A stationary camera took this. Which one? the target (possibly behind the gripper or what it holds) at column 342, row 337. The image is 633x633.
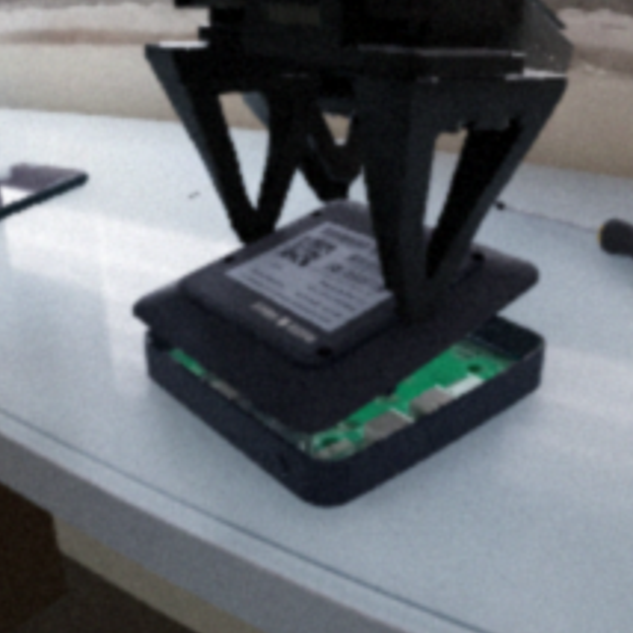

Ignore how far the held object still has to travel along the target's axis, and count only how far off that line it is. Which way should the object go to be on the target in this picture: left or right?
right

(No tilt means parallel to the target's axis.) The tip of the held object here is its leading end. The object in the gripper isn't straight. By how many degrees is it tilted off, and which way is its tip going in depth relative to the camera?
6°, tip away from the camera

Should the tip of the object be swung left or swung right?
It should be swung left.

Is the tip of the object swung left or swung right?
It's swung right.

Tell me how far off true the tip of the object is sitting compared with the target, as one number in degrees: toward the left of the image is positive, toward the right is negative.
-7°
